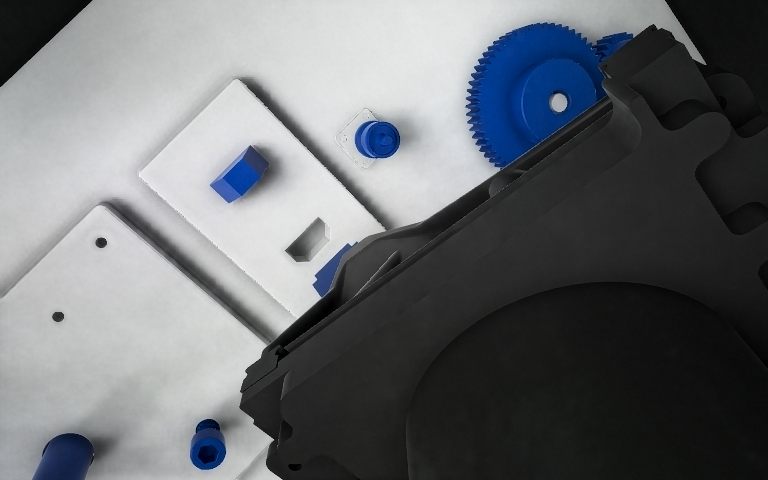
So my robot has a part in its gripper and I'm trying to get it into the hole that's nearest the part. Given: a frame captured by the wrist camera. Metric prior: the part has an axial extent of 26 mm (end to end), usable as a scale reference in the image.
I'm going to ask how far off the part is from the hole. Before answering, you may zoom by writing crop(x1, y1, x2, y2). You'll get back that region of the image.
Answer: crop(260, 190, 400, 330)
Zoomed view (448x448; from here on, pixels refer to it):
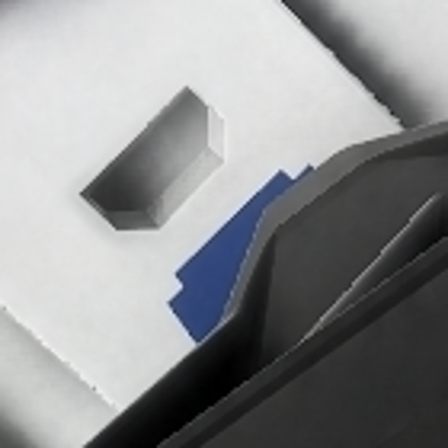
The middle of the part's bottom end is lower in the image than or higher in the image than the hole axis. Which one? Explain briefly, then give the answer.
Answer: Leading end at (250, 245), hole at (163, 167)
Gap along the axis ≈ 23.1 mm
Pushed straight in, it lands at (211, 205)
Its miss has a component of 40.7 px toward the bottom of the picture
Scale that way ≈ 8.08 px/mm
Offset = 40.7 / 8.08 = 5.0 mm
Answer: lower
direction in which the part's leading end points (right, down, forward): [-0.32, -0.23, 0.92]
